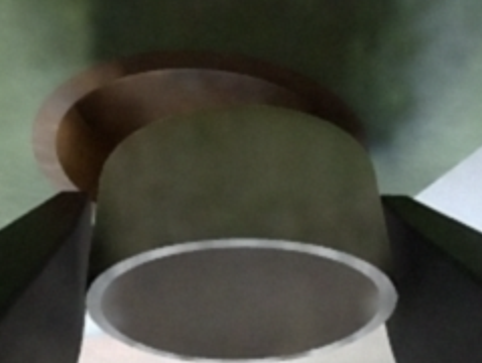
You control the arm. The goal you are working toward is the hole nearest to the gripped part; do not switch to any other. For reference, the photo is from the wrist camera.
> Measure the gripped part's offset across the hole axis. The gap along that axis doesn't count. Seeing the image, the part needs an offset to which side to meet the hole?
The left

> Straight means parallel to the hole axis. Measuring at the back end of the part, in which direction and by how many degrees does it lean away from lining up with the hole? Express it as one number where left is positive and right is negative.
-3°
